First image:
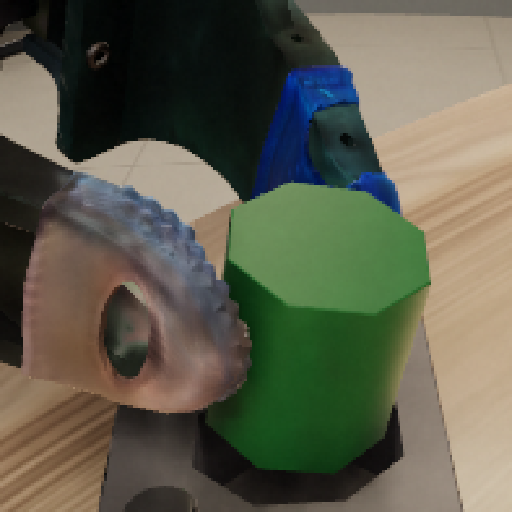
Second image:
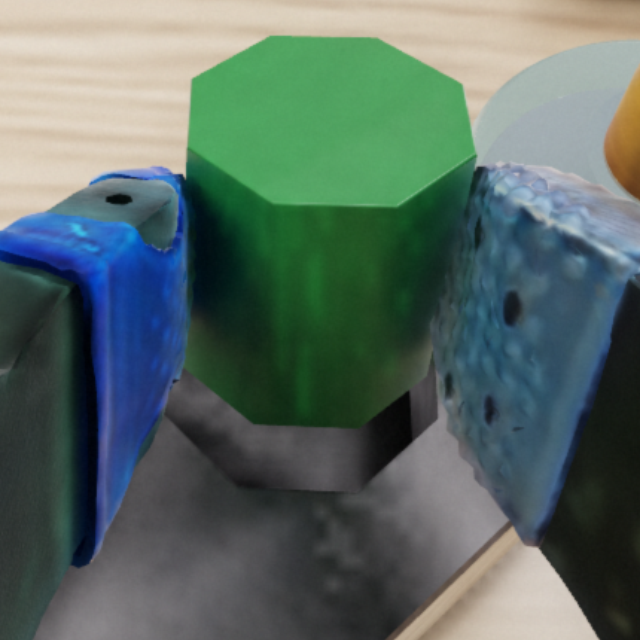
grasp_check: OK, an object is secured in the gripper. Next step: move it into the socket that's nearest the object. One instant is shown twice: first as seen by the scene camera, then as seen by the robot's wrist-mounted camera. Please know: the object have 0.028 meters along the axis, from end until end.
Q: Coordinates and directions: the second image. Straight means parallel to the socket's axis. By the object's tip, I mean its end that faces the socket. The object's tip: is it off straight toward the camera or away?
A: Toward, by 15°.
